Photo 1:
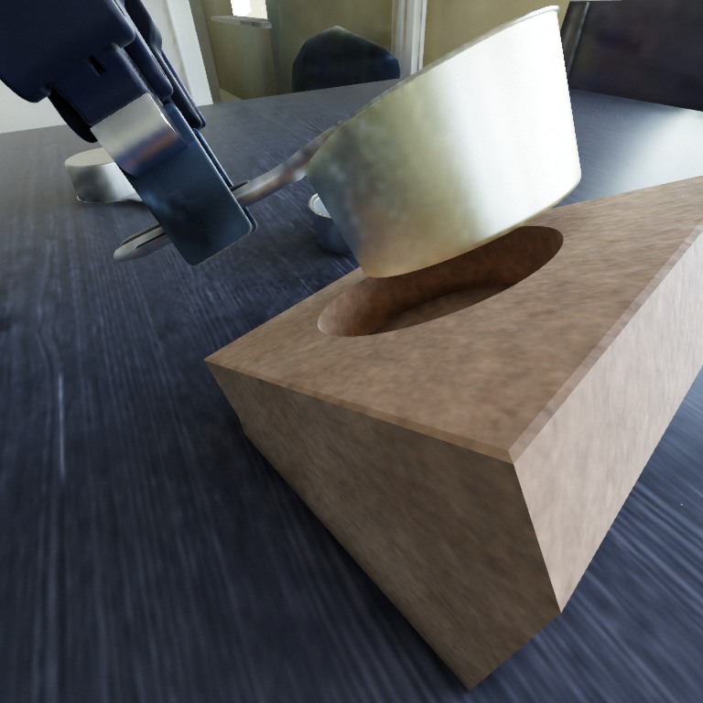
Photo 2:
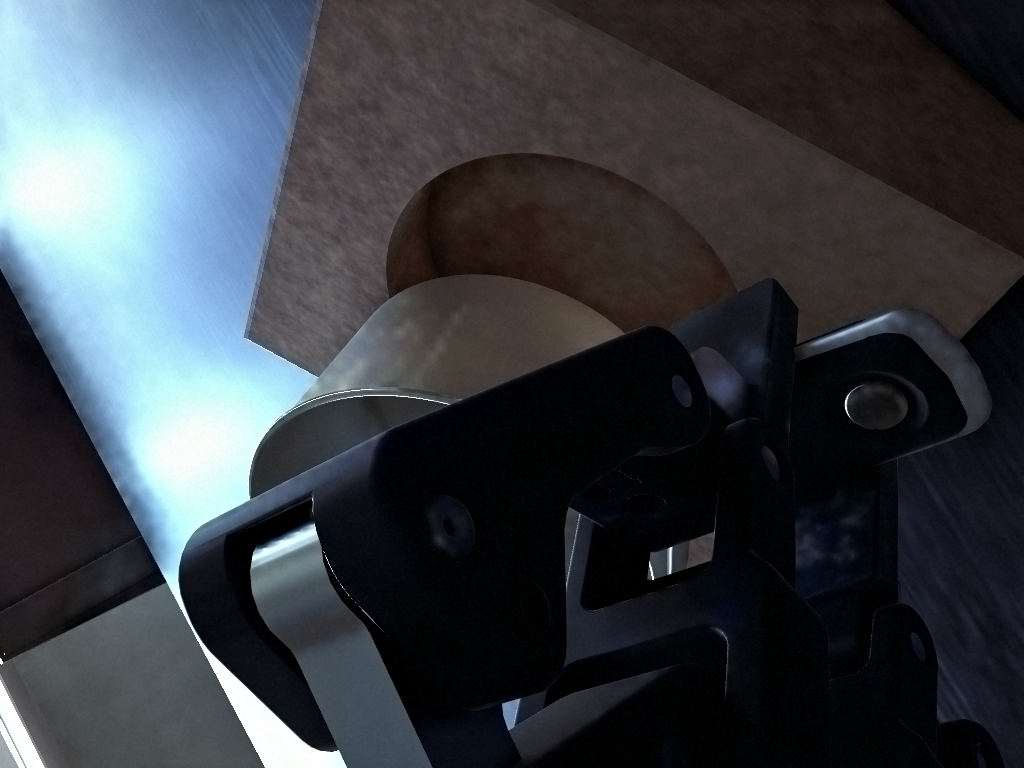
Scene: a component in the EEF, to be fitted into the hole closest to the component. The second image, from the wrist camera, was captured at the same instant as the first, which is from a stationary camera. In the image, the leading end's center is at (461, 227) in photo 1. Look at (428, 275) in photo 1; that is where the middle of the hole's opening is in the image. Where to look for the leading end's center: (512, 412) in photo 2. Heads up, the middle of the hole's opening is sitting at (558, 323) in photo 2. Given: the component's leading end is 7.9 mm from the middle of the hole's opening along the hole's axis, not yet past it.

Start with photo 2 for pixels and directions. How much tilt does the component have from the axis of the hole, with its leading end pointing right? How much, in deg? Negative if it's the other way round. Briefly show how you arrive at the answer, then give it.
Leading end at (512, 412)
10 mm back along its center line: (499, 441)
If it were straight, that would be at (496, 441)
The difference has a component of 2.3 px right
At about 4.46 px/mm, that's 2.3 / 4.46 = 0.5 mm
Its rear end leans asin(0.5 / 10) = 3° that way, so its leading end points left
=> -3

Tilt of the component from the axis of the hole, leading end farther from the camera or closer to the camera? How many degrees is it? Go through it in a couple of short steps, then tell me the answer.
If it were straight, the component would be seen about 48° from end-on
It's seen about 46° from end-on
Its rear end leans 48 - 46 = 2° closer to the camera, so its leading end points farther from the camera
=> farther, 2°

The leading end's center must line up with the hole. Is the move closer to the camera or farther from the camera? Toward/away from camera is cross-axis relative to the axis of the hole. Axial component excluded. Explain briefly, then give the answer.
Photo 2: leading end at (512, 412), hole at (558, 323)
Photo 1: leading end at (461, 227), hole at (428, 275)
Let g be the gap along the axis, d the offset away from photo 2's camera, and s the offset to the right in photo 2
s ≈ 0.4 mm
In photo 2 it looks 23.1 mm out along the axis: 0.68 g + 0.73 d = 23.1
In photo 1 it looks 12.1 mm out along the axis: 0.97 g + 0.18 d + 0.18 s = 12.1
Solving: g = 7.9 mm, d = 24.3 mm
=> closer
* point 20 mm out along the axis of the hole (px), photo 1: (408, 219)
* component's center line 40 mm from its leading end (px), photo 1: (419, 115)
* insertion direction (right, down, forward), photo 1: [0.38, 0.85, 0.35]
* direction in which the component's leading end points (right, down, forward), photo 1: [0.45, 0.83, 0.33]
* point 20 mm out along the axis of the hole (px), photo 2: (527, 380)
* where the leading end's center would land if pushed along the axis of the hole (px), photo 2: (524, 390)
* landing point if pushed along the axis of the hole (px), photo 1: (468, 248)
